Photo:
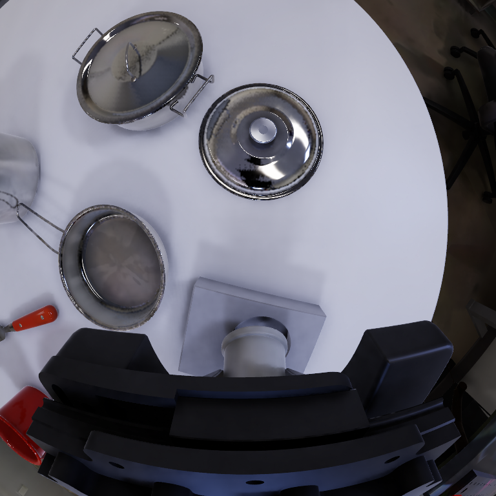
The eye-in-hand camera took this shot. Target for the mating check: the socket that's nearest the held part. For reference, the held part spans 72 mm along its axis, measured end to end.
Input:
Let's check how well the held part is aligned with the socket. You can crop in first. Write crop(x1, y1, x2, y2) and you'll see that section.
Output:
crop(190, 260, 340, 410)
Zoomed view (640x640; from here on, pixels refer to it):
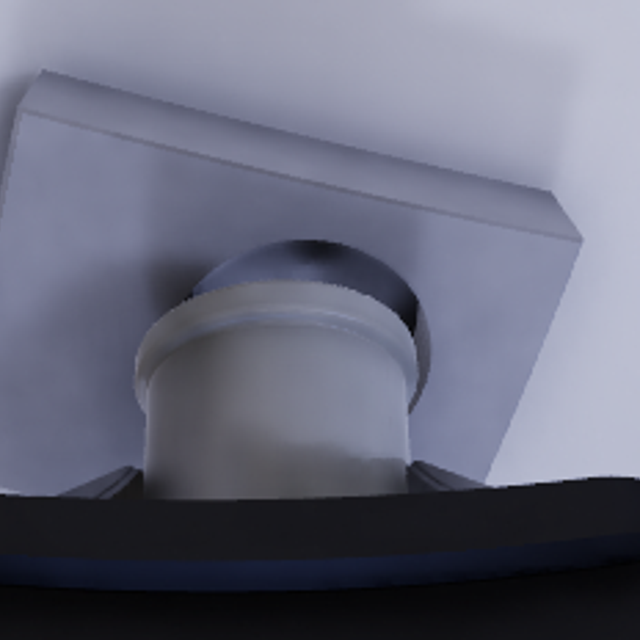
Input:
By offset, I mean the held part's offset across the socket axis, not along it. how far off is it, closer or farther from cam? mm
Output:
closer, 8 mm
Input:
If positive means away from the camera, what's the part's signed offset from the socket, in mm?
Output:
-8 mm
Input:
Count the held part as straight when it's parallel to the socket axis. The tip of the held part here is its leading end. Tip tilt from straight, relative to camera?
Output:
25° toward the camera.
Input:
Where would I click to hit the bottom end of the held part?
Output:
(275, 363)
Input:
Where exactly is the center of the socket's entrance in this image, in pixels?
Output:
(298, 363)
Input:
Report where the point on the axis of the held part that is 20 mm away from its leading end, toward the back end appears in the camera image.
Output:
(278, 470)
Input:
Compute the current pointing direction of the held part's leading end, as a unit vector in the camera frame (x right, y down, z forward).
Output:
[-0.01, -0.57, 0.82]
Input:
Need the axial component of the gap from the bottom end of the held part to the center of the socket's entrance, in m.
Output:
0.012 m
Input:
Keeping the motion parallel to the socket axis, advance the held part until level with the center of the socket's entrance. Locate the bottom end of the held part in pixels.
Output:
(274, 326)
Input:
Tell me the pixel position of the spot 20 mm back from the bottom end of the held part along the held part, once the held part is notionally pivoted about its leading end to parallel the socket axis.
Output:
(278, 432)
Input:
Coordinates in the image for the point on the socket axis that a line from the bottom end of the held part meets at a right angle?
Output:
(301, 401)
